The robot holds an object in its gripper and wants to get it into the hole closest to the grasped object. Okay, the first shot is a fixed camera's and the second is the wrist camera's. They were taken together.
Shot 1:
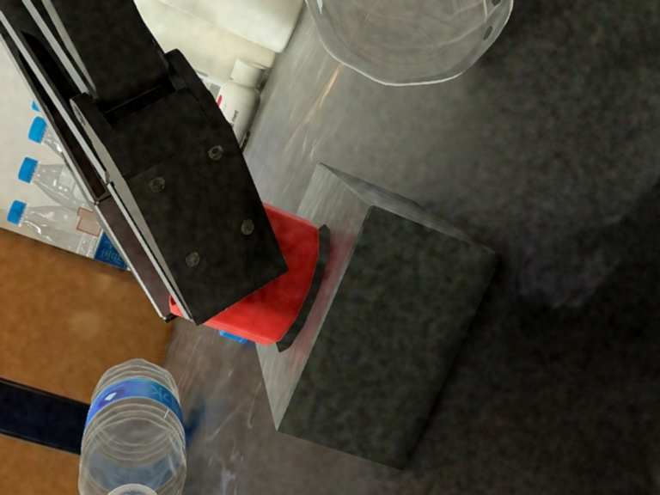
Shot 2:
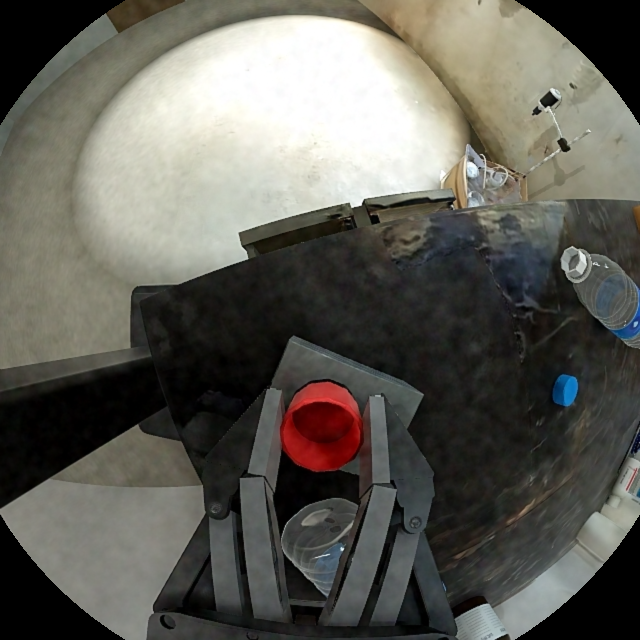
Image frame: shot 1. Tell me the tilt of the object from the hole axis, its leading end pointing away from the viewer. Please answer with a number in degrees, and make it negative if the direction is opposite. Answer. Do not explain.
4
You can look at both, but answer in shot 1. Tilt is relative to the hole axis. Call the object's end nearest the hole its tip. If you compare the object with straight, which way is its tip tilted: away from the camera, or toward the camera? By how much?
Away from the camera, 4 degrees
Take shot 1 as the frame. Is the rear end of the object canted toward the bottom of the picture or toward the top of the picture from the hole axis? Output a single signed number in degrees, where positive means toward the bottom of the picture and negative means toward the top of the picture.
0
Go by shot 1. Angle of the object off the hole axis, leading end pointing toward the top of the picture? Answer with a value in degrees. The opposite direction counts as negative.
0
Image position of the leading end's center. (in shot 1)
[291, 283]
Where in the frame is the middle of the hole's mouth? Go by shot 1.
[302, 287]
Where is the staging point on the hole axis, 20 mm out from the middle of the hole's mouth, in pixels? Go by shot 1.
[233, 262]
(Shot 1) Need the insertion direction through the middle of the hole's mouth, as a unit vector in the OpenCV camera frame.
[0.91, 0.35, 0.24]
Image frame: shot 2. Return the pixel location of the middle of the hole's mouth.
[323, 412]
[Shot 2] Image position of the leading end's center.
[323, 414]
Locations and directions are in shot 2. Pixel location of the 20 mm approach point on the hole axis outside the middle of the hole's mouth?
[325, 427]
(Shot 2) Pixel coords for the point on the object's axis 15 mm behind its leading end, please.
[322, 425]
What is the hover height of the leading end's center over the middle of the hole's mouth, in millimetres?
3
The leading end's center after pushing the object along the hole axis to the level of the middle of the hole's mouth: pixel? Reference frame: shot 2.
[323, 412]
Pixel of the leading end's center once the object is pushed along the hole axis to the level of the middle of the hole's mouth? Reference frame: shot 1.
[302, 287]
